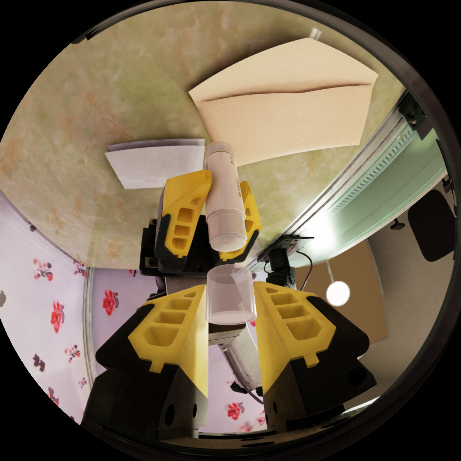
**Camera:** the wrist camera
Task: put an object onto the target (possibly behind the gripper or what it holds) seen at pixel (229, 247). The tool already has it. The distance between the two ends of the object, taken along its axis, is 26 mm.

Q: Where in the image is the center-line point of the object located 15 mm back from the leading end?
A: (230, 300)
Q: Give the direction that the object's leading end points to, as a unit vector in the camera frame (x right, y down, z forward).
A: [-0.04, -0.73, 0.69]
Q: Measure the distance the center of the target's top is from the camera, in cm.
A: 9.9 cm
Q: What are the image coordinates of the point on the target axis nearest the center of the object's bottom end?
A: (232, 273)
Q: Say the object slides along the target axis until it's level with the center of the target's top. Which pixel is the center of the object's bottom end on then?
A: (226, 250)
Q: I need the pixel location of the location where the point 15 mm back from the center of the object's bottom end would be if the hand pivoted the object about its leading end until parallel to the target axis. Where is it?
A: (232, 301)
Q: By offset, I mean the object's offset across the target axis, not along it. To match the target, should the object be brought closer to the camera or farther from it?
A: Closer
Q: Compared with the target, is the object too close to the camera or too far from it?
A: Too far
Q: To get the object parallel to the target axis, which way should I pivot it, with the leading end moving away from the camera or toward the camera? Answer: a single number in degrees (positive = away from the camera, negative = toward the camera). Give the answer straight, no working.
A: -16
